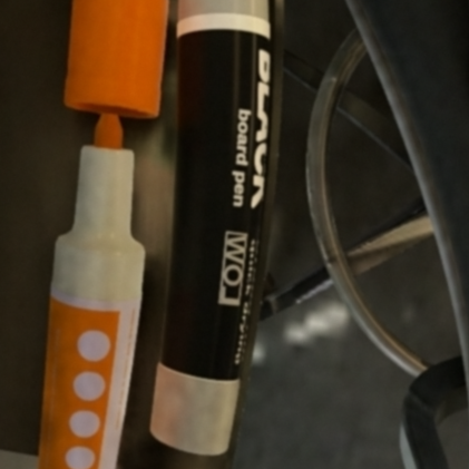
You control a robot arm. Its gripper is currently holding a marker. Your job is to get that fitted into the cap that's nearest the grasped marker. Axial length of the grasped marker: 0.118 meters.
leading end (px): (109, 113)
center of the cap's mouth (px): (110, 110)
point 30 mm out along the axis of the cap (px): (94, 259)
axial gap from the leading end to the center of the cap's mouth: 2 mm
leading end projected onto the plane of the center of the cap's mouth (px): (110, 104)
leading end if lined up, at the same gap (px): (109, 118)

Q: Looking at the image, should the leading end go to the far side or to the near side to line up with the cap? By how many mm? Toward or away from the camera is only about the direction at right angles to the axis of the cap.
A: far side, 9 mm

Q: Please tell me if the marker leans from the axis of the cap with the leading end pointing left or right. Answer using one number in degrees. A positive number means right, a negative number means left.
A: -2.4

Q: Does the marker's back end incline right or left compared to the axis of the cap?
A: right

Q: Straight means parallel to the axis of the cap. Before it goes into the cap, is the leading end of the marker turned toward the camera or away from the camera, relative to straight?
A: toward

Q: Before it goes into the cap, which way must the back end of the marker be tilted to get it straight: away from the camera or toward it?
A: The back end must be tilted 6.1° toward the camera.
